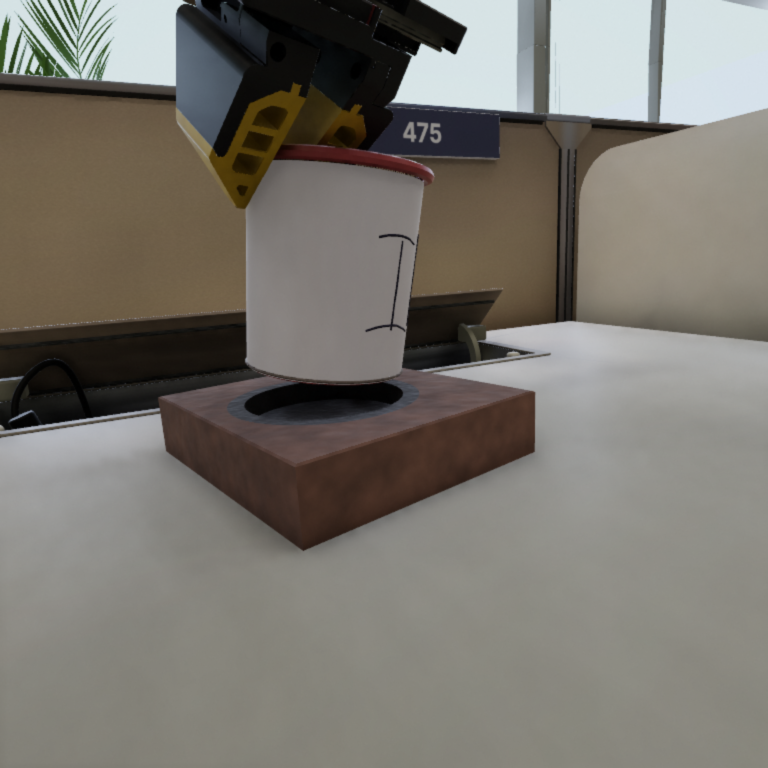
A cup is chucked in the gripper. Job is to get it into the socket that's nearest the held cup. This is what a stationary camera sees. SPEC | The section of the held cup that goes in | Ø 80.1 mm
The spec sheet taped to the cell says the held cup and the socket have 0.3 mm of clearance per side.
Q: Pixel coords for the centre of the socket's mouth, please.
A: [324, 396]

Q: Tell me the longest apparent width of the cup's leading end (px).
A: 157

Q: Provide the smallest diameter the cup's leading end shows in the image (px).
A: 34

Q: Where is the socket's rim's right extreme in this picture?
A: [402, 390]

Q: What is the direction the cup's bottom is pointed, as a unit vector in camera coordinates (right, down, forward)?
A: [-0.08, 0.97, 0.24]

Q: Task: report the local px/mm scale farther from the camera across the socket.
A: 0.5

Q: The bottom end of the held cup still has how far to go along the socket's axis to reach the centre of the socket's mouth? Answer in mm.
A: 14.8 mm

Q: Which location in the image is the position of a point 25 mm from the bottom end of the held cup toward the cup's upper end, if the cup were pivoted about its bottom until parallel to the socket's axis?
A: [321, 318]

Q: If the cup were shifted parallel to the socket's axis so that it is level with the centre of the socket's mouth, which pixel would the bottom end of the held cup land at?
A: [327, 395]

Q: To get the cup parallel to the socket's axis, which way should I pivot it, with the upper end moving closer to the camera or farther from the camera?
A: farther

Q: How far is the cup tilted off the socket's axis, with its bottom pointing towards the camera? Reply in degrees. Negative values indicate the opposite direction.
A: -2

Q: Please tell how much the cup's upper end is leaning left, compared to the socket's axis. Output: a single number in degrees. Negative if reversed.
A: -8

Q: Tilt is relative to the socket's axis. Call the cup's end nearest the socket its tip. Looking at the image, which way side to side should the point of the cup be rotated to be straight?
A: Right

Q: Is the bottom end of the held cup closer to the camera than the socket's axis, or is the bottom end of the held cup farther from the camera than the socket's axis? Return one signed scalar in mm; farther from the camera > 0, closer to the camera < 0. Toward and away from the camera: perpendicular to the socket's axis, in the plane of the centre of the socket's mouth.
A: +3.1
